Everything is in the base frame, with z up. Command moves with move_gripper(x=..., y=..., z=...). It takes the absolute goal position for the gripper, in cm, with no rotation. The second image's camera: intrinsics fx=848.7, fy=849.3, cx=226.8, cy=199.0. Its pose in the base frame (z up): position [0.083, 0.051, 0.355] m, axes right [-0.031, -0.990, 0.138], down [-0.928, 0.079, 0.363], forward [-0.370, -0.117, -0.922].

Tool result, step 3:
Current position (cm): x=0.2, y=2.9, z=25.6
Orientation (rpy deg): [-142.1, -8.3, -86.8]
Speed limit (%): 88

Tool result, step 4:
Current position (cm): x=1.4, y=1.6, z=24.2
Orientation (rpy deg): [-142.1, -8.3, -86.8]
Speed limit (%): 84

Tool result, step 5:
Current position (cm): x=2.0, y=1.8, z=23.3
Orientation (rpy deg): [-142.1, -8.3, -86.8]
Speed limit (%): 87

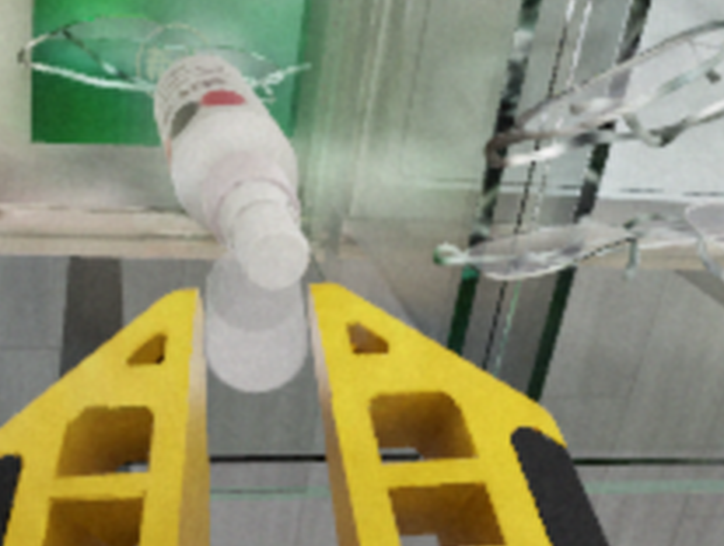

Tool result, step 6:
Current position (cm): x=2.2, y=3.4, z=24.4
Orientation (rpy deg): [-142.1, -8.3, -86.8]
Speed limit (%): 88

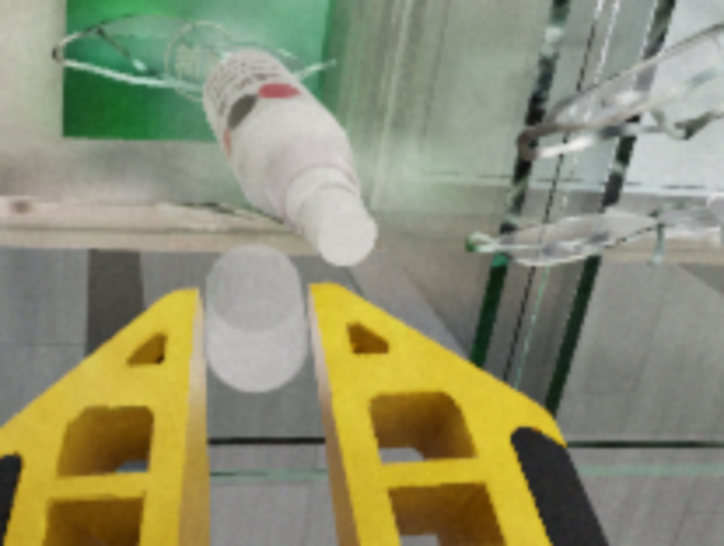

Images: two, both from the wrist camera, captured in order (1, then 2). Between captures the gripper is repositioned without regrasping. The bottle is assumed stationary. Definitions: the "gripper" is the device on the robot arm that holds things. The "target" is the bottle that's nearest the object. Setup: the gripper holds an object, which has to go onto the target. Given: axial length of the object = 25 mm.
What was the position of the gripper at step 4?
x=1.4, y=1.6, z=24.2
